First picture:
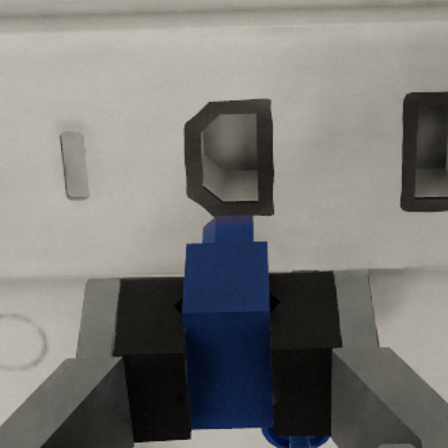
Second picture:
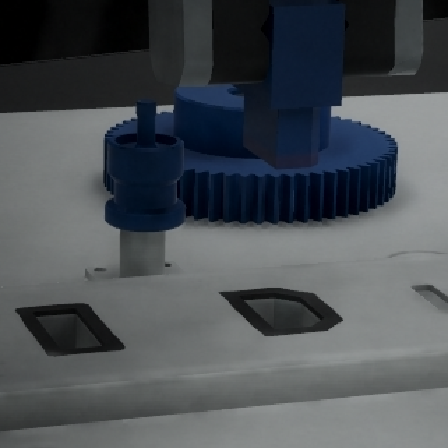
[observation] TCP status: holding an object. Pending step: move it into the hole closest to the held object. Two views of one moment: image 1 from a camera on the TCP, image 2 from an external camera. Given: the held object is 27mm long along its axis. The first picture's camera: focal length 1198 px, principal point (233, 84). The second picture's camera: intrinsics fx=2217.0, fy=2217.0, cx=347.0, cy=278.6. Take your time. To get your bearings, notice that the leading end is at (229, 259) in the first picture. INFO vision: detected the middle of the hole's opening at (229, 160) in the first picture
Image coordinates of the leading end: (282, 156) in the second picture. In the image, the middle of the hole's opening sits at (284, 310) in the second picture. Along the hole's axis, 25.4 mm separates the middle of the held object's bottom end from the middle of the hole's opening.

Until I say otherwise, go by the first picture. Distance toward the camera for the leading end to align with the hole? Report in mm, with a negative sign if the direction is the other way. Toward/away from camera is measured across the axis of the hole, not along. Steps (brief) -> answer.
The first picture: leading end at (229, 259), hole at (229, 160)
The second picture: leading end at (282, 156), hole at (284, 310)
Let g be the gap along the axis, d the offset away from the first picture's camera, and s the offset to the right in the first picture
s ≈ 0.1 mm
In the first picture it looks 15.9 mm out along the axis: 0.51 g + 0.86 d = 15.9
In the second picture it looks 25.2 mm out along the axis: 0.95 g + 0.3 d - 0.1 s = 25.2
Solving: g = 25.5 mm, d = 3.4 mm
Answer: 3.4
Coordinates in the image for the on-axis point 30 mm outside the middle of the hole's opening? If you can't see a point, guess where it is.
(229, 258)
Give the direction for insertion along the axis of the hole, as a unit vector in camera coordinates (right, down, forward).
[0.00, -0.45, 0.89]
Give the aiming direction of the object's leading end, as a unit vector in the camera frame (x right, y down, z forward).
[0.00, -0.46, 0.89]
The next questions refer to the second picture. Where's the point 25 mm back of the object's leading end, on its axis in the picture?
(286, 5)
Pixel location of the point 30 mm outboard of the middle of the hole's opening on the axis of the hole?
(289, 134)
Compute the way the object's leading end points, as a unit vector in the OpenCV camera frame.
[-0.03, 0.96, 0.29]
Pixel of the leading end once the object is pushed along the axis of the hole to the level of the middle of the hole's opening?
(278, 303)
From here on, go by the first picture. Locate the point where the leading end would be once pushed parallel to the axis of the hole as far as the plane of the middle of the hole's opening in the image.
(229, 176)
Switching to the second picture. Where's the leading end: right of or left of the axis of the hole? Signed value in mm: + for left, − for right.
1.1
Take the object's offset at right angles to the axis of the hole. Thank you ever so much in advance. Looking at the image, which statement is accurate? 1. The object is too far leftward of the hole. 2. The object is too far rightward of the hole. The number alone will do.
1
